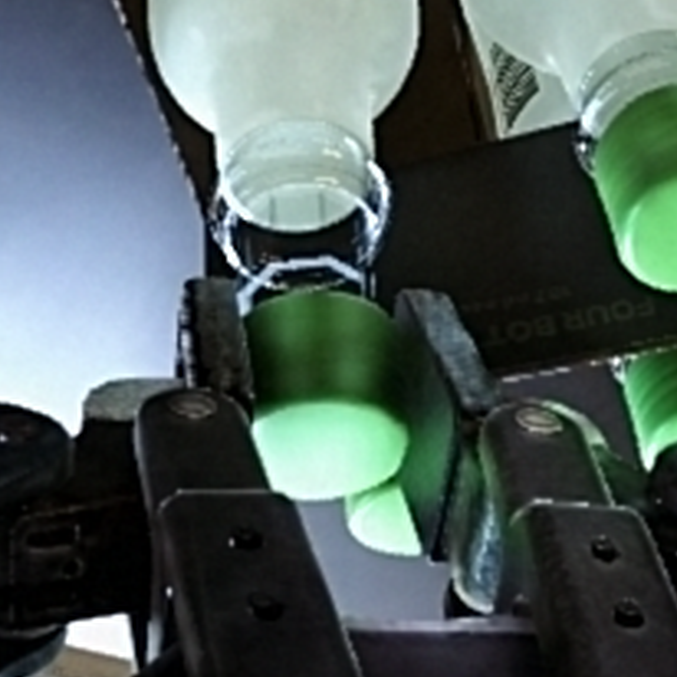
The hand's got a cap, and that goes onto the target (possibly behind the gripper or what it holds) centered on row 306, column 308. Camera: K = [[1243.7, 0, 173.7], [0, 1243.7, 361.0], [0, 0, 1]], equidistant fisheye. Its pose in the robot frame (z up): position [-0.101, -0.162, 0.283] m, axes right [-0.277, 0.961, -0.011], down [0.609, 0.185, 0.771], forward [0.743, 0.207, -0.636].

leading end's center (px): [312, 347]
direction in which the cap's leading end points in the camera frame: [0.01, -0.79, 0.62]
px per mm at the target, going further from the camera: 4.7
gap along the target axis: 5 mm
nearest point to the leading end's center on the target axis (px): [310, 335]

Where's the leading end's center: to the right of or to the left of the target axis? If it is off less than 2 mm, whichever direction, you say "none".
none

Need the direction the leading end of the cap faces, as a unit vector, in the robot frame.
[-0.03, 0.00, -1.00]

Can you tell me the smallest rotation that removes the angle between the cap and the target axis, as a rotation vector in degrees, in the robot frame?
[0, -2, 0]

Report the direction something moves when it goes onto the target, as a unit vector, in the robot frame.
[0.00, 0.00, -1.00]

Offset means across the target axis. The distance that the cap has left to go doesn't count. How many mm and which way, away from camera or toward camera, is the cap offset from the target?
2 mm away from the camera.

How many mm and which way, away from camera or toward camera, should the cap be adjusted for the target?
2 mm toward the camera.

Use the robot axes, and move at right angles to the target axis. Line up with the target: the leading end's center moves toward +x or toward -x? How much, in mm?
-x, 2 mm
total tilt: 2°
